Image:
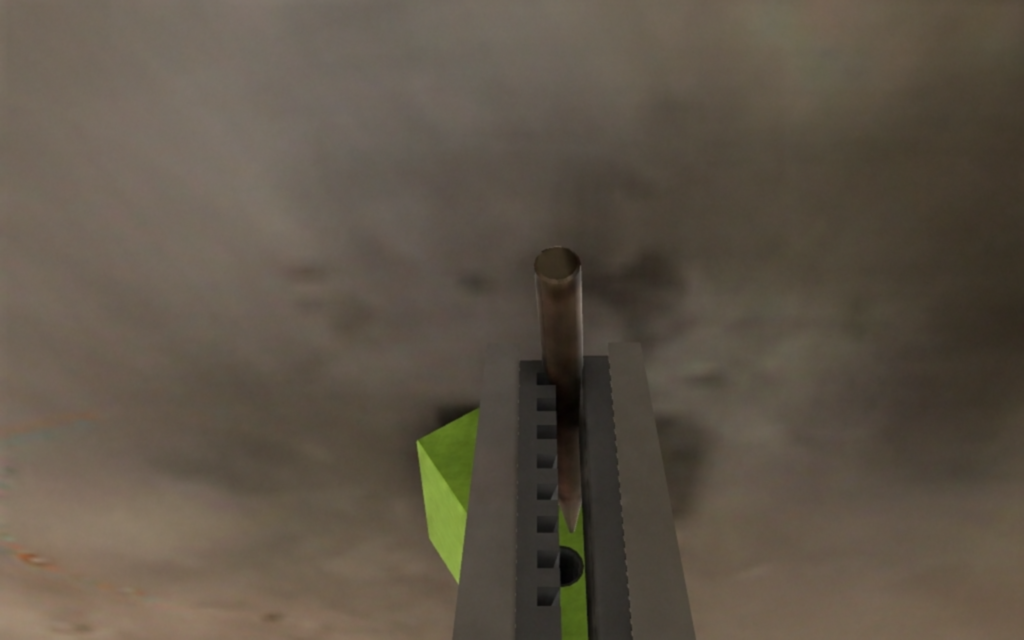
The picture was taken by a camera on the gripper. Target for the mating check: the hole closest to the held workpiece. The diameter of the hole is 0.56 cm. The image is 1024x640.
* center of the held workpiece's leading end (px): (571, 530)
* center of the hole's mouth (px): (561, 566)
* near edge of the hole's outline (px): (559, 584)
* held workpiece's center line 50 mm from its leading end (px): (562, 348)
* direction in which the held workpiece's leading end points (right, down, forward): [0.07, 0.54, 0.84]
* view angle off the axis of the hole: 27.2°
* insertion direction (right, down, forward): [0.01, 0.64, 0.77]
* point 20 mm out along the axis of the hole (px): (565, 494)
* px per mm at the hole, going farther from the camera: 6.3
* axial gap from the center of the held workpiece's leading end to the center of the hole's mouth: 3.9 mm
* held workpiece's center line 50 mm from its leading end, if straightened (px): (588, 302)
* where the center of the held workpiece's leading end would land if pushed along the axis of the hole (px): (570, 543)
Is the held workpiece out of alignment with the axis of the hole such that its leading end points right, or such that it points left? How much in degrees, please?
right, 2.9°
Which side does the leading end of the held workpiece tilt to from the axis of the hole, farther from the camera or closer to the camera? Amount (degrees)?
farther, 7.1°
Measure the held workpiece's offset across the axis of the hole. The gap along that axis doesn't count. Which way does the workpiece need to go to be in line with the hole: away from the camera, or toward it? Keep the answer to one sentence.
It needs to go toward the camera.
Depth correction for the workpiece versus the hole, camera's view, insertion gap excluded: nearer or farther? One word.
nearer
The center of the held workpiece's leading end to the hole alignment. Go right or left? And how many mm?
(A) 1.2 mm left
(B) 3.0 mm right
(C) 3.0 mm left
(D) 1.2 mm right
A
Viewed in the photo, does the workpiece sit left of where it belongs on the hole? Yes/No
No
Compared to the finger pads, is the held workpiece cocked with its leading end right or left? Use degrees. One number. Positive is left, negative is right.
-2.6
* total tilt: 7.7°
